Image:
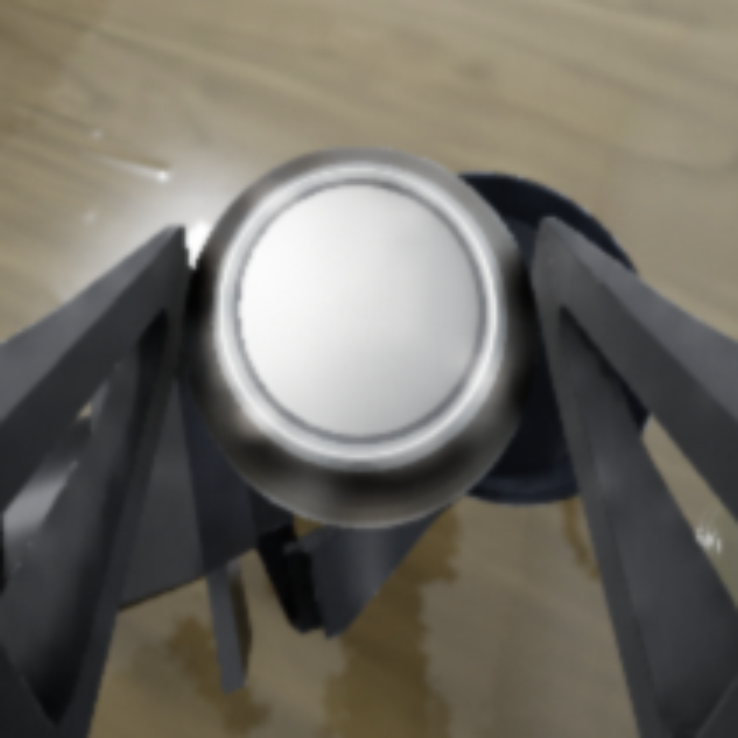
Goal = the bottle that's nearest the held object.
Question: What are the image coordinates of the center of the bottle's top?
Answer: (496, 314)
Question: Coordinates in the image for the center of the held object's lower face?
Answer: (358, 312)
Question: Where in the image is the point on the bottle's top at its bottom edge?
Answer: (522, 509)
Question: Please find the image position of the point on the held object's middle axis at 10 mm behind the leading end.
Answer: (358, 299)
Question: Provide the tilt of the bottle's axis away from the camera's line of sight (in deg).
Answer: 15
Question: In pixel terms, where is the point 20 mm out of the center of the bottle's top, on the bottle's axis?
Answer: (516, 290)
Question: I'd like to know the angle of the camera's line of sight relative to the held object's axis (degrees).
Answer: 12
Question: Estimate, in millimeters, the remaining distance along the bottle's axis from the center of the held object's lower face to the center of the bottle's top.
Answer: Unclear from nearly end-on: about 0 to 10 mm. A look from the side would help.
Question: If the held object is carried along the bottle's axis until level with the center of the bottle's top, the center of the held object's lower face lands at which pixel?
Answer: (359, 316)
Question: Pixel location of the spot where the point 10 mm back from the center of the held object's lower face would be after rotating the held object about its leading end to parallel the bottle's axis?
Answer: (357, 301)
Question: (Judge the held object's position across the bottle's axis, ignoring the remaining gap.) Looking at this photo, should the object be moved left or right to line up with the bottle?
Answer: It should be moved right.
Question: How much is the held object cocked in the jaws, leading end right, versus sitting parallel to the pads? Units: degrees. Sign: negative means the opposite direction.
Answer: 0
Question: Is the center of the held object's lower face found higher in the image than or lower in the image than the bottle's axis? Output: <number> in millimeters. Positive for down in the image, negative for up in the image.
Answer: 0.0
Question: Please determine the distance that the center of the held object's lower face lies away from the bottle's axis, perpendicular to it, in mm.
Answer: 26.1
